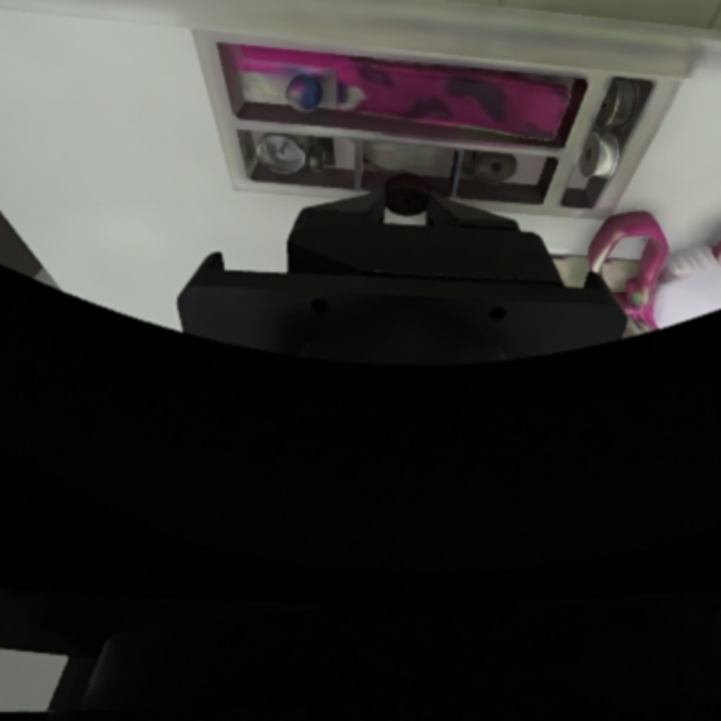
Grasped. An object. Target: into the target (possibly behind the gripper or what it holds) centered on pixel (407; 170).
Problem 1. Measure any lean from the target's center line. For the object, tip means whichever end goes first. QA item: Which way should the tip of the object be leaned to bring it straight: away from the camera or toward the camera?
The tip should be leaned 5.9° away from the camera.

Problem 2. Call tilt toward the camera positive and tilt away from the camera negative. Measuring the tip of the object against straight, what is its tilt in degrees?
+5.9°

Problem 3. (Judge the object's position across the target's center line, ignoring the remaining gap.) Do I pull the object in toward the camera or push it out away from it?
Pull it in toward the camera, 8 mm.
